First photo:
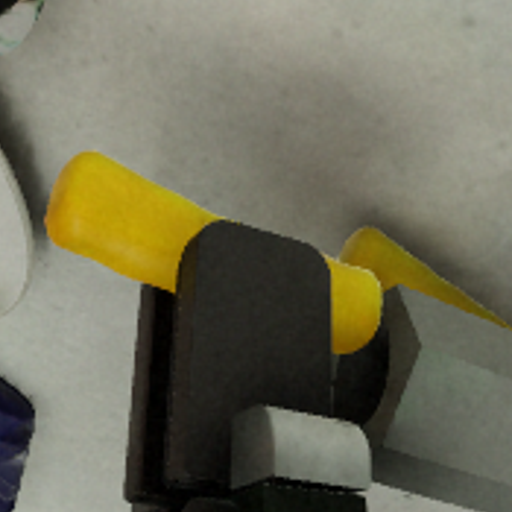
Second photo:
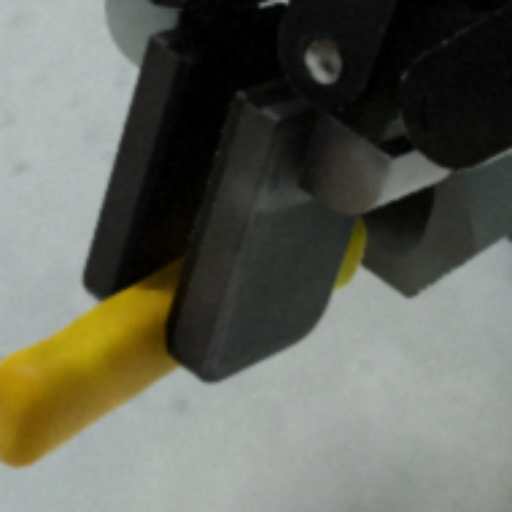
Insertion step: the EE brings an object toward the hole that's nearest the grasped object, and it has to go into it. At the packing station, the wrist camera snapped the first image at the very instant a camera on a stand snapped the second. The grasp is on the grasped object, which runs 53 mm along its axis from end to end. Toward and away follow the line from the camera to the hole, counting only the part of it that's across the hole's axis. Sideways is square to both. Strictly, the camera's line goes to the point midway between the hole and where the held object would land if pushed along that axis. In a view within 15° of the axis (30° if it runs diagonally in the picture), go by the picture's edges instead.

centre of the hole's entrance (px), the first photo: (360, 375)
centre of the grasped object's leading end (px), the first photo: (367, 317)
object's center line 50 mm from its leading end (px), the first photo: (78, 198)
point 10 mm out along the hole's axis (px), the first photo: (307, 356)
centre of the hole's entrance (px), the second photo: (384, 188)
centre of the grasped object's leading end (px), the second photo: (342, 231)
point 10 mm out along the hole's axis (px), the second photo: (331, 218)
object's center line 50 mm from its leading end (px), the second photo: (20, 408)
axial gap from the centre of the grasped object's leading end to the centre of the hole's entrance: 2 mm
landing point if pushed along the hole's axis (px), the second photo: (352, 225)
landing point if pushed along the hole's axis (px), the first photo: (377, 321)
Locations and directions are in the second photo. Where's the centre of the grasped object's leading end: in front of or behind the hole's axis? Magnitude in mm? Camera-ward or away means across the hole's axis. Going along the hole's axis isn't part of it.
behind, 9 mm
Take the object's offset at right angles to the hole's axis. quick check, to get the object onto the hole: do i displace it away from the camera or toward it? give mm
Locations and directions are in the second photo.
toward the camera, 9 mm
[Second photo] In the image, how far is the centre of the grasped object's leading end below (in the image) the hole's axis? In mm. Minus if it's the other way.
2
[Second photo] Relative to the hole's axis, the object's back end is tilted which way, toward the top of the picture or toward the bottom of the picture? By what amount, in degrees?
up, 1°
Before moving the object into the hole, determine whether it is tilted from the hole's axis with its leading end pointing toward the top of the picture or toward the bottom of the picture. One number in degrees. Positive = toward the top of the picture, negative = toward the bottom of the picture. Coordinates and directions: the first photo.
0
